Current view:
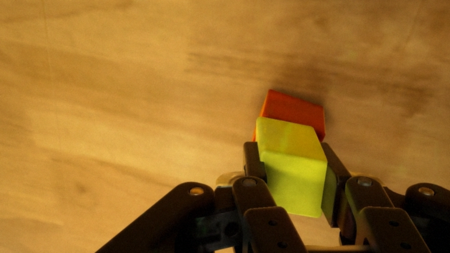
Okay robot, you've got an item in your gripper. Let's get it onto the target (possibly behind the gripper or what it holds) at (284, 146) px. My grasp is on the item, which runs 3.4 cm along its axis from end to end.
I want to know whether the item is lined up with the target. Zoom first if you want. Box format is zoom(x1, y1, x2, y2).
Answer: zoom(210, 50, 380, 220)
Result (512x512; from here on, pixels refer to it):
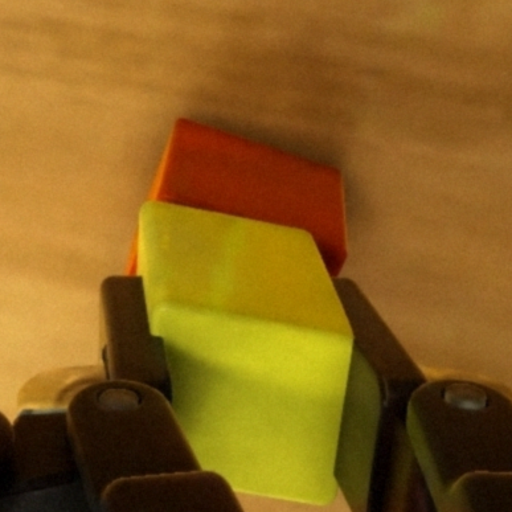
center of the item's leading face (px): (220, 290)
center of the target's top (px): (225, 289)
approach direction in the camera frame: [0.20, -0.47, 0.86]
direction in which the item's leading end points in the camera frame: [0.02, -0.44, 0.90]
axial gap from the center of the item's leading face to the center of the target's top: 5.0 mm
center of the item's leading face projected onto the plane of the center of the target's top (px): (222, 275)

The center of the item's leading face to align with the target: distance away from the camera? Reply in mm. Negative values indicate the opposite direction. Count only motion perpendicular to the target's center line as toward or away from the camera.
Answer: 2.7

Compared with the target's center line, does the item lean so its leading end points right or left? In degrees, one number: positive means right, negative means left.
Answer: -10

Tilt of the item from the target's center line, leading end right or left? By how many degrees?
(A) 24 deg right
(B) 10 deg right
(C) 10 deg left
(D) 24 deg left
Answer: C

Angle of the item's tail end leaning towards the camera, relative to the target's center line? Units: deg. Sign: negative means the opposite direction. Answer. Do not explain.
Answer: 3

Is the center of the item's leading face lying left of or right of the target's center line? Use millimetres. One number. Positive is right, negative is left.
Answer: -0.8

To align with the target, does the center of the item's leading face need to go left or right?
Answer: right
